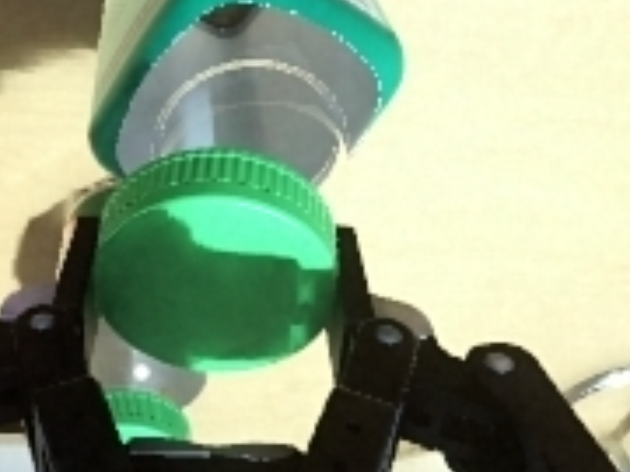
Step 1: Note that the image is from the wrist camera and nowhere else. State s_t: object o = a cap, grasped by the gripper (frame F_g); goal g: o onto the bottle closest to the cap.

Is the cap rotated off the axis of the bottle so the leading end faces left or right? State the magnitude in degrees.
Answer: right, 4.7°
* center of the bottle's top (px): [250, 149]
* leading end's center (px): [216, 242]
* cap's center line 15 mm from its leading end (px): [214, 286]
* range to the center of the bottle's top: 22.8 cm
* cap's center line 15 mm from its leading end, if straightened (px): [220, 285]
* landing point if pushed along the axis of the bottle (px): [209, 159]
